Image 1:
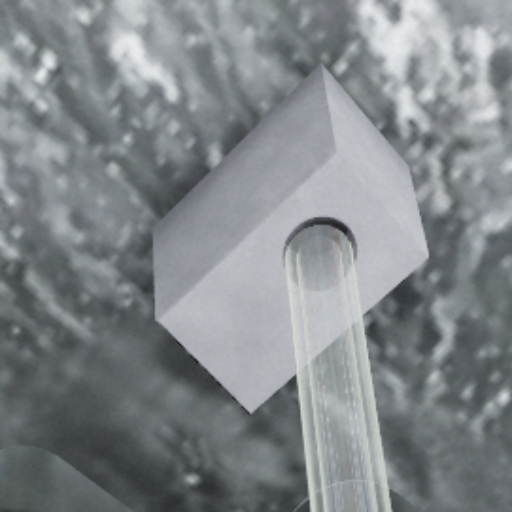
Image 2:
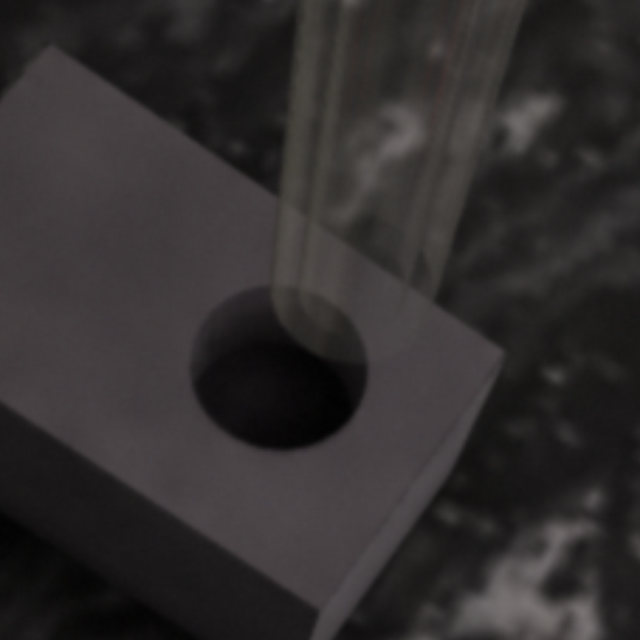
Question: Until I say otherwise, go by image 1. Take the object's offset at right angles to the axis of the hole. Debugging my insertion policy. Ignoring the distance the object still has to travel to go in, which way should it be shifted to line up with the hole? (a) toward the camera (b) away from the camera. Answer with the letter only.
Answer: b

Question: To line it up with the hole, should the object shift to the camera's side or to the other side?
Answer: the other side
